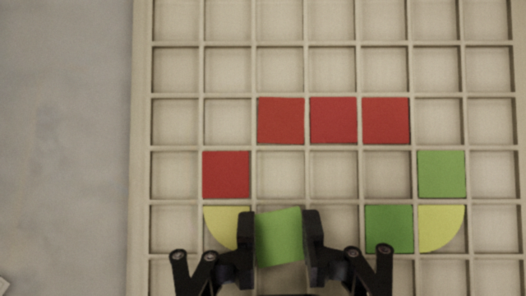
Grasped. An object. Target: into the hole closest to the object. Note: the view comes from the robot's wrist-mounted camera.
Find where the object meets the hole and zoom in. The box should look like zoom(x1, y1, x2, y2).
zoom(230, 180, 330, 280)
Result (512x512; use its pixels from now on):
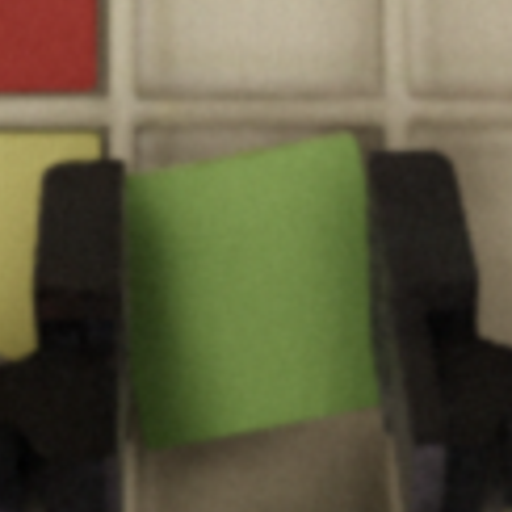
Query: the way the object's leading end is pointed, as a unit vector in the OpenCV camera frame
[0.01, 0.04, 1.00]
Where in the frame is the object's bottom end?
[250, 285]
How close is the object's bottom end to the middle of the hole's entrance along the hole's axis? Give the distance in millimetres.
Unclear when looking along the axis: about 0 to 19 mm. A look from the side would help.
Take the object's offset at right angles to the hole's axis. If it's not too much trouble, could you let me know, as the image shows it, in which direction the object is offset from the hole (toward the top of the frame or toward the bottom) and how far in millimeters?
Toward the bottom of the frame, 0.9 mm
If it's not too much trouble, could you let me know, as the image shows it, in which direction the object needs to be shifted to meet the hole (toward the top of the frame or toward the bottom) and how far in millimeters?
Toward the top of the frame, 0.9 mm
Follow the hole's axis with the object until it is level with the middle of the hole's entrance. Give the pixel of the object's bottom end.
[244, 259]
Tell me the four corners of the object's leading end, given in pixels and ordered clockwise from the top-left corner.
[95, 181], [352, 129], [405, 389], [147, 441]
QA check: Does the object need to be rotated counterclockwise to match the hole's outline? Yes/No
No
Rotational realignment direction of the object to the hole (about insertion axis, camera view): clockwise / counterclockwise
clockwise
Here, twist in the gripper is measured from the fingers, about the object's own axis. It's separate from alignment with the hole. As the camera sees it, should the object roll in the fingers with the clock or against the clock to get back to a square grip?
with the clock
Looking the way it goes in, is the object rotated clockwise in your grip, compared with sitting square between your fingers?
No
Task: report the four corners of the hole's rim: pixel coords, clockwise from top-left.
[134, 124], [385, 124], [388, 379], [135, 379]
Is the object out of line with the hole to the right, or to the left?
left
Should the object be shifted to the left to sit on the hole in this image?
No
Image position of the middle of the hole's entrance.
[260, 251]
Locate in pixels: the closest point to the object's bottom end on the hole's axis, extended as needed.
[268, 276]
